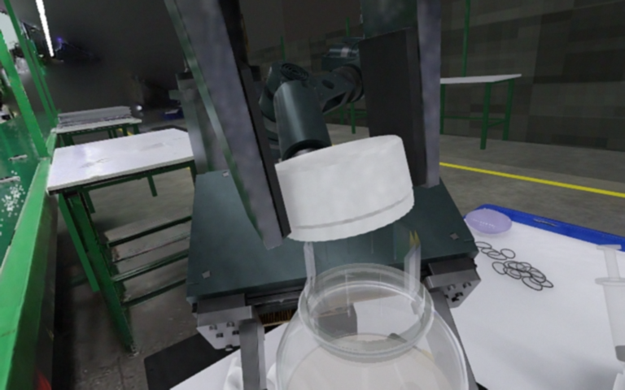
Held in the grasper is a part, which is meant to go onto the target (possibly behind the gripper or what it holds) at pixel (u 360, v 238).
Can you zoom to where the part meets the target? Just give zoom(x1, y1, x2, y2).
zoom(220, 110, 500, 390)
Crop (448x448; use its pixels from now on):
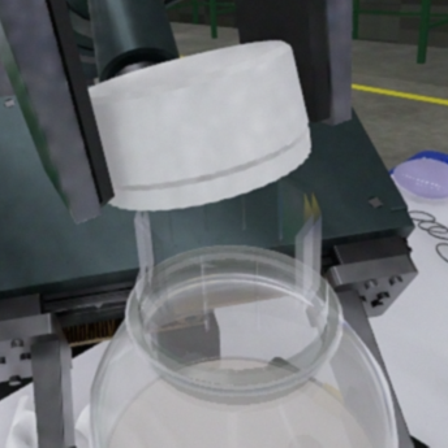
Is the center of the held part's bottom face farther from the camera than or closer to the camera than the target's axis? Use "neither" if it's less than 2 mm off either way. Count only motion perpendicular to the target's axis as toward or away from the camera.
Farther
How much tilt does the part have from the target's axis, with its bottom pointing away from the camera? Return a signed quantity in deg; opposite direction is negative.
-7
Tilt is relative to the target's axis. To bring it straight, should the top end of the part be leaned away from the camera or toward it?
Lean it 7 degrees toward the camera.
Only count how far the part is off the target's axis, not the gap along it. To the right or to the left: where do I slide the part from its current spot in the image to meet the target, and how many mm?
To the right, 3.5 mm
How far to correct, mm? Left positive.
-3.5 mm
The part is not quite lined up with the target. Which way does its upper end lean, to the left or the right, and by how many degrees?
To the left, 10°
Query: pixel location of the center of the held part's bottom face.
(203, 166)
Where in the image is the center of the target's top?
(225, 205)
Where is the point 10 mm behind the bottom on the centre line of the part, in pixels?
(190, 113)
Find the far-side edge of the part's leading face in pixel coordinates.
(205, 139)
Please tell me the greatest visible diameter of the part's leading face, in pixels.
215
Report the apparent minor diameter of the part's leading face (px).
63
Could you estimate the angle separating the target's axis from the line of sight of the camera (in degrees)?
61
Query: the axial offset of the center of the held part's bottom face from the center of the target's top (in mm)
6.8
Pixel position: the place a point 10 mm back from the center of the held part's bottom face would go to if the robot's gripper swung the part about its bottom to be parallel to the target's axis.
(200, 114)
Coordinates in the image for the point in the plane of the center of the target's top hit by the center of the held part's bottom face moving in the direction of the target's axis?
(205, 199)
